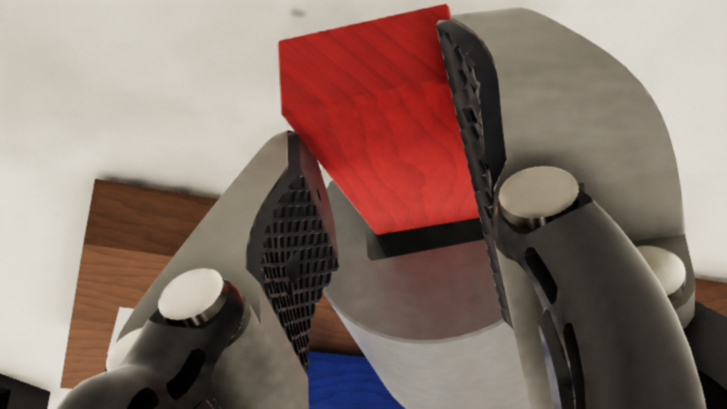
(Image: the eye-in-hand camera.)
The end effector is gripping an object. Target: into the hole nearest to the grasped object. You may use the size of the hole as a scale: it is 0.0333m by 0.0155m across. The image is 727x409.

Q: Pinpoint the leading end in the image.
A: (432, 216)
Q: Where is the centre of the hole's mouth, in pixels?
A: (433, 220)
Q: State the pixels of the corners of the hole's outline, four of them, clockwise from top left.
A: (363, 207), (498, 180), (509, 234), (367, 261)
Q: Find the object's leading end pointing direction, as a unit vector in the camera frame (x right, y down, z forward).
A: [0.24, 0.37, 0.90]
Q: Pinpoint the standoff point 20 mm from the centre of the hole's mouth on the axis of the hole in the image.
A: (416, 171)
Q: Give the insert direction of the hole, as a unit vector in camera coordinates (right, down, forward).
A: [0.26, 0.55, 0.80]
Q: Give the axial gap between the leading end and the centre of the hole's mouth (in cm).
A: 0.25 cm
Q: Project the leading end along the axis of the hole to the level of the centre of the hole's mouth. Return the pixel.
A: (434, 221)
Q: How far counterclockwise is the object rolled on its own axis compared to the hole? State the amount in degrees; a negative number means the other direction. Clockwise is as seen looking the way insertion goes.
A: -1.6
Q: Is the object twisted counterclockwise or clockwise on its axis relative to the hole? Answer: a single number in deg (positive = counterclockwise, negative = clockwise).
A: -1.6
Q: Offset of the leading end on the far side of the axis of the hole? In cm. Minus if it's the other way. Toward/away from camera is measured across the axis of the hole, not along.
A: -0.04
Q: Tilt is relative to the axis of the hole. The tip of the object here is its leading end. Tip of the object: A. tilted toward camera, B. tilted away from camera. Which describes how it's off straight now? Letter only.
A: B
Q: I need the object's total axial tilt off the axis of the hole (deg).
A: 11.6°
